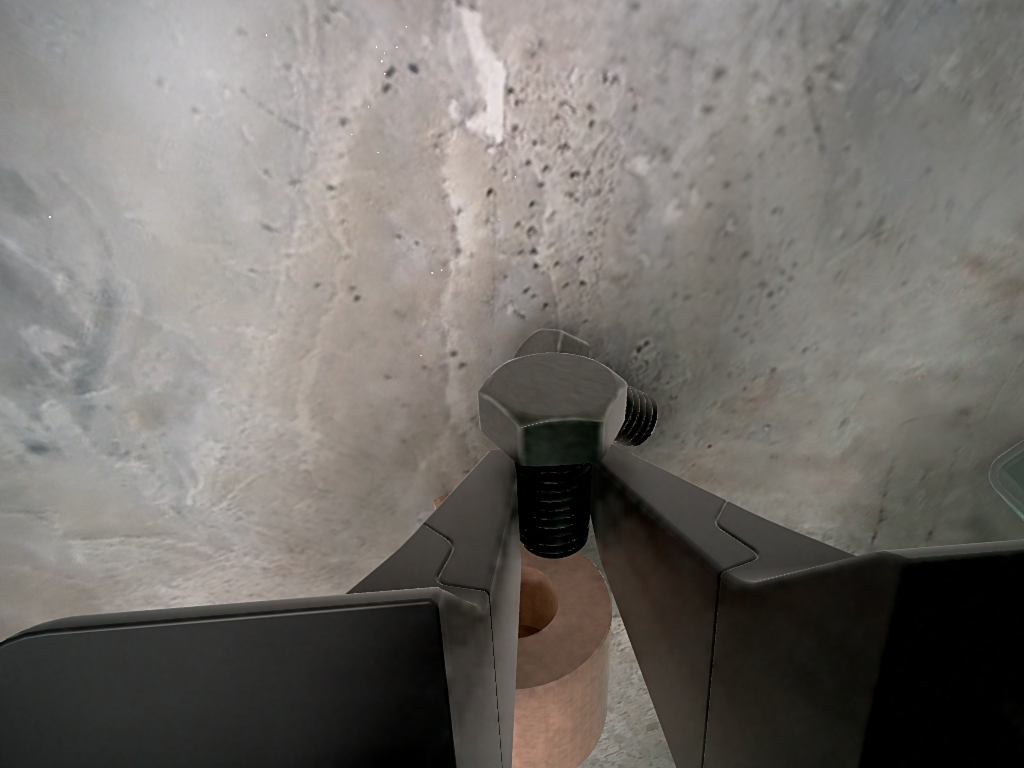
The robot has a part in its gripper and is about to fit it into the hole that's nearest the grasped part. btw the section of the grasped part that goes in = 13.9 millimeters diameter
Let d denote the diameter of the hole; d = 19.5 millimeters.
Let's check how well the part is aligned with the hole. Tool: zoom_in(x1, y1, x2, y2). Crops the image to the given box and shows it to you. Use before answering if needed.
zoom_in(320, 248, 840, 768)
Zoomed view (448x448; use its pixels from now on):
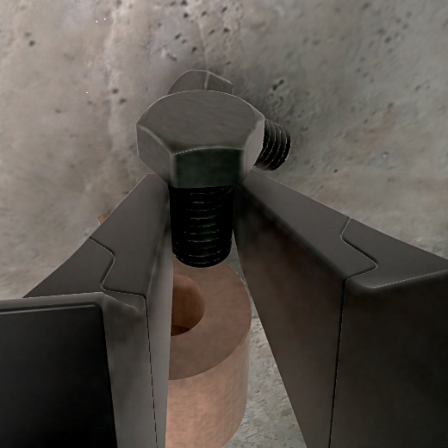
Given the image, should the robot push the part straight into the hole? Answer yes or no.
No. Move the part 9 mm to the left and 4 mm further from the camera. Then slide it straight in.
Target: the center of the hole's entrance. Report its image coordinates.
(166, 302)
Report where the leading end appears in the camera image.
(201, 247)
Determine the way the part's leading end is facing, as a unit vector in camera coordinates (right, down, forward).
[0.03, 0.86, 0.50]
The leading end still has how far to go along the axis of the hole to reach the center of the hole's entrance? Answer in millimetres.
22 mm
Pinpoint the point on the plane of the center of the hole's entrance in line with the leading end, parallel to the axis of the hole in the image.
(202, 315)
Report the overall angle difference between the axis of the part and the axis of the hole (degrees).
1
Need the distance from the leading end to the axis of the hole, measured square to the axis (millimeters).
9
